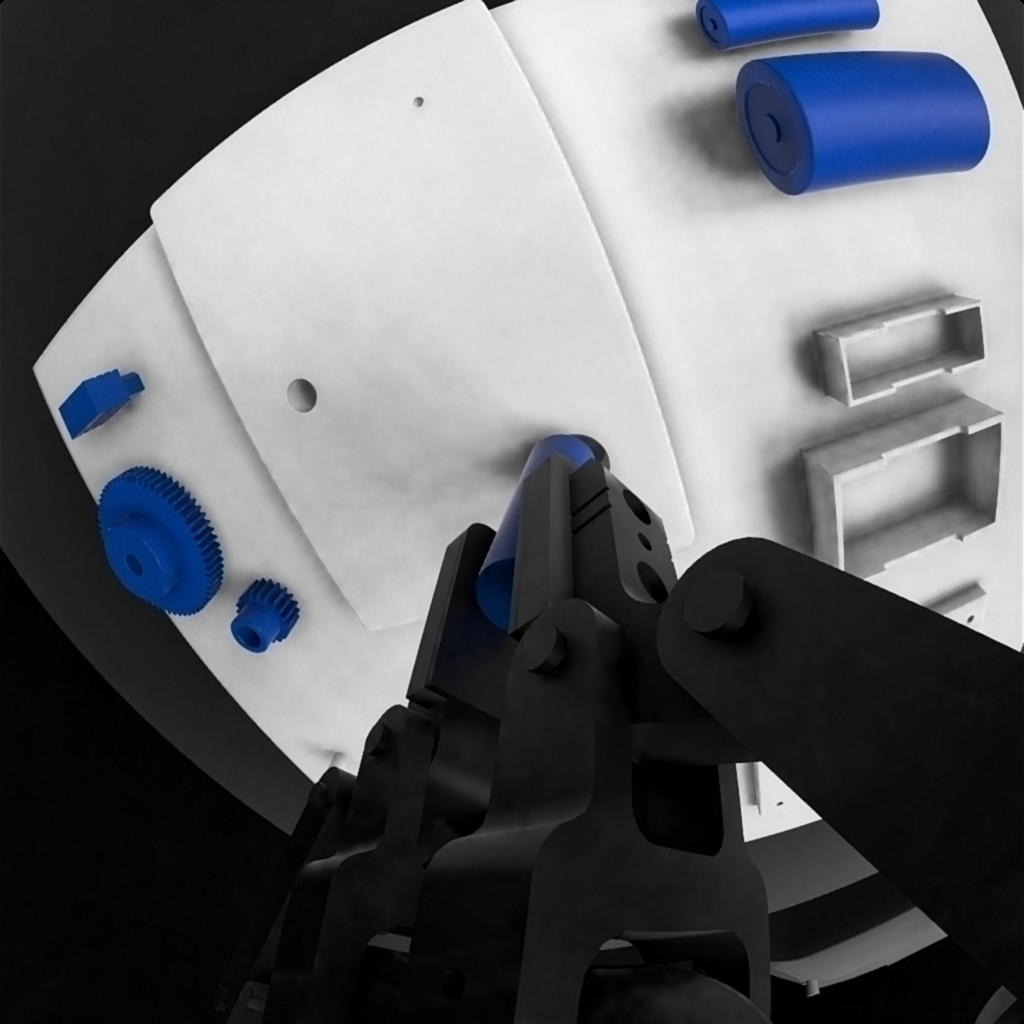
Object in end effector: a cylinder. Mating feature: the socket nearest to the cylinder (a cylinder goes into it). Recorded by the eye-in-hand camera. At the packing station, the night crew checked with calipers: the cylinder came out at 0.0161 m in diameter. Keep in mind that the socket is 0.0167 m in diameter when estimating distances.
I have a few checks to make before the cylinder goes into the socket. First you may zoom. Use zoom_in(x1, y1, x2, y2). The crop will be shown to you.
zoom_in(500, 350, 690, 540)
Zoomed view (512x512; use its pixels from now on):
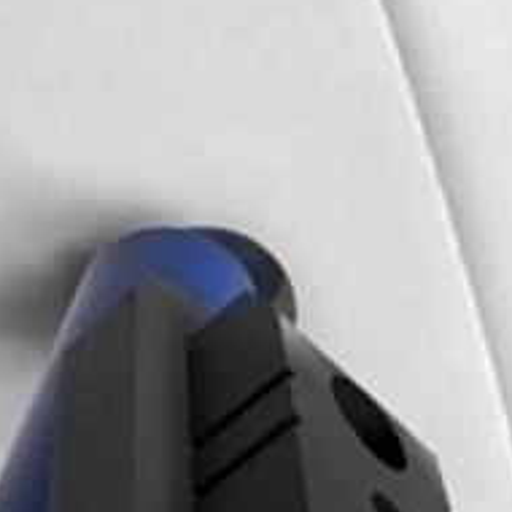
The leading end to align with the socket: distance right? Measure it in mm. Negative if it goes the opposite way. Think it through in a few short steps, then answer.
Leading end at (168,310), socket at (202,316)
Gap along the axis ≈ 3.4 mm
Pushed straight in, it lands at (169,296)
Its miss has a component of 33.7 px left
Scale that way ≈ 11.03 px/mm
Offset = 33.7 / 11.03 = 3.1 mm
So: 3.1
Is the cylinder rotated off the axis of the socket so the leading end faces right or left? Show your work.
Leading end at (168,310)
10 mm back along its center line: (154,362)
If it were straight, that would be at (167,355)
The difference has a component of 13.0 px left
At about 12.28 px/mm, that's 13.0 / 12.28 = 1.1 mm
Its tail end leans asin(1.1 / 10) = 6° that way, so its leading end points right
So: Right
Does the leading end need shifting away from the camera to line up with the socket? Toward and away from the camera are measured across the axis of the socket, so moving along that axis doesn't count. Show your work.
Leading end at (168,310), socket at (202,316)
Gap along the axis ≈ 3.4 mm
Pushed straight in, it lands at (169,296)
Its miss has a component of 19.7 px towards the camera
Scale that way ≈ 10.27 px/mm
Offset = 19.7 / 10.27 = 1.9 mm
So: Yes
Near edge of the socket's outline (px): (202,227)
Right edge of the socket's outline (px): (295,316)
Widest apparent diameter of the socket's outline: 184 px
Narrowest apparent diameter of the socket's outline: 170 px
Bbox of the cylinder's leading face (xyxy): [78, 225, 259, 389]
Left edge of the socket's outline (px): (109,316)
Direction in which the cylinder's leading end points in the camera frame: [0.21, -0.51, 0.84]
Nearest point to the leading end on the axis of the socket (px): (203,330)
